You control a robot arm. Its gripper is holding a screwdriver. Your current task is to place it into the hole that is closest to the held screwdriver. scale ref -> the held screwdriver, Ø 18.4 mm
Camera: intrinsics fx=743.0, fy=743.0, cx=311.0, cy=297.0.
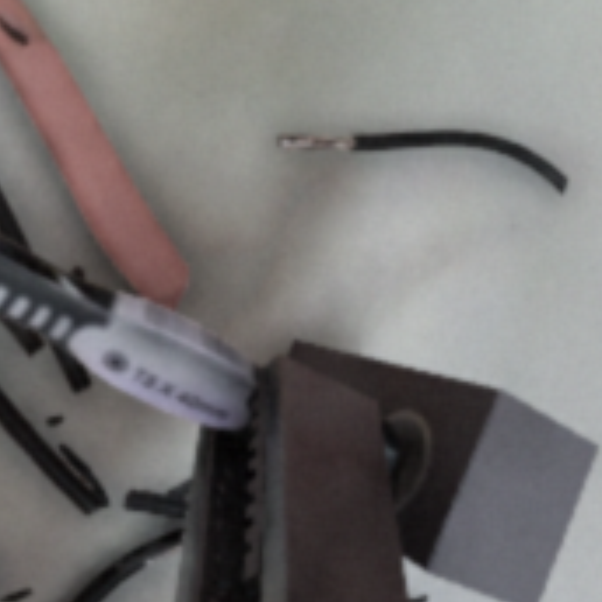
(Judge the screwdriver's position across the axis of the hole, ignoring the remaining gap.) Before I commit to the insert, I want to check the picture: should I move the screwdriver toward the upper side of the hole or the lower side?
Move it toward the upper side in the picture.
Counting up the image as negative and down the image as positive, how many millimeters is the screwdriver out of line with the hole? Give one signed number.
+1.9 mm
